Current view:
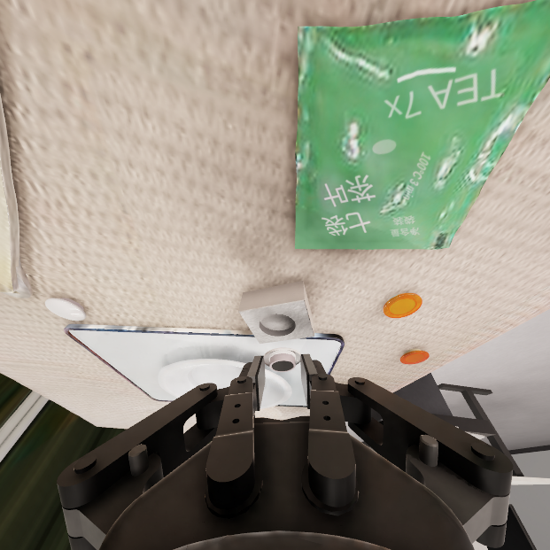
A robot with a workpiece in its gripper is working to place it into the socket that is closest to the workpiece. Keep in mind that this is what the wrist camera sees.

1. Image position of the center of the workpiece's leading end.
(282, 353)
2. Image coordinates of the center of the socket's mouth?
(277, 325)
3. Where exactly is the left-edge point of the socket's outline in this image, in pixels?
(259, 325)
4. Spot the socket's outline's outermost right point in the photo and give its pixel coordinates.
(295, 326)
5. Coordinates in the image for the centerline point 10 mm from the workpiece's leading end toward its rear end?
(282, 365)
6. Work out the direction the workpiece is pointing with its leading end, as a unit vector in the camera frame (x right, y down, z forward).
[-0.04, -0.73, 0.68]
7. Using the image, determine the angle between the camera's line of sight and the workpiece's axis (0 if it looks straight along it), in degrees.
60
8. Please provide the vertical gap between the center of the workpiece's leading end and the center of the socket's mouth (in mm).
23
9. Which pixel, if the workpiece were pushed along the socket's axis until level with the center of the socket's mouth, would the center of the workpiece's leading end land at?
(282, 329)
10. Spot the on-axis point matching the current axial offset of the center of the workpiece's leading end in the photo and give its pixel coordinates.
(276, 349)
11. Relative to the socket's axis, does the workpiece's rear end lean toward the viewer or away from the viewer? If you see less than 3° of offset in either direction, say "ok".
ok
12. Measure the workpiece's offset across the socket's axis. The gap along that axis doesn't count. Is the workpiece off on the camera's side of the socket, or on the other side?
the other side
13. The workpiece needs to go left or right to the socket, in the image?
Left
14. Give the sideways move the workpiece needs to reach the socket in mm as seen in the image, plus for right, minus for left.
-5 mm
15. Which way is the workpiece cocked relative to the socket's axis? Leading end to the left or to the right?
left
